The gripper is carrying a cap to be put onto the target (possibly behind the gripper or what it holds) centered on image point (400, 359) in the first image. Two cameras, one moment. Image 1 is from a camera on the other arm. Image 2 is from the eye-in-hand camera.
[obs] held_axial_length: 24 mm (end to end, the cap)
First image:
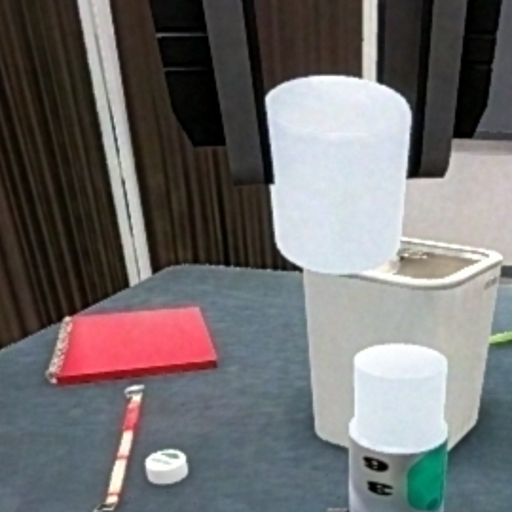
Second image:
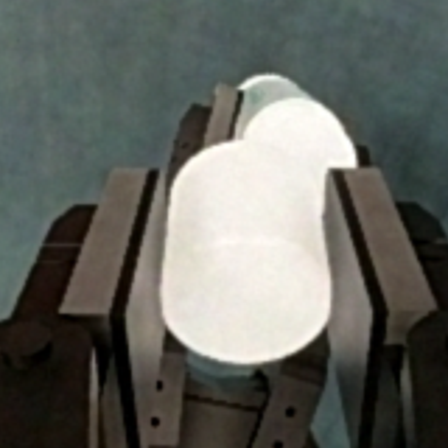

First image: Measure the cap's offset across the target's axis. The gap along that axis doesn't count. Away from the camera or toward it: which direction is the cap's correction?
Away from the camera.
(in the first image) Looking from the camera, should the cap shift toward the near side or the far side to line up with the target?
Far side
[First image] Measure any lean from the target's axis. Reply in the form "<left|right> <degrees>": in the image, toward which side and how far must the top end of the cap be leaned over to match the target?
left 1.8
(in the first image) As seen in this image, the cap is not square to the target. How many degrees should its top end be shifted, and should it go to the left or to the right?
1.8 degrees, to the left
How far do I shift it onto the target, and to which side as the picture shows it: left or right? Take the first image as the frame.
12.8 mm to the right
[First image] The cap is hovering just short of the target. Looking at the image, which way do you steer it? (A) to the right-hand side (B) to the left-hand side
A
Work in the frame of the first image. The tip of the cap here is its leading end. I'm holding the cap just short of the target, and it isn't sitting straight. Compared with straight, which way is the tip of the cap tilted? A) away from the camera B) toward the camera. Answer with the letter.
A
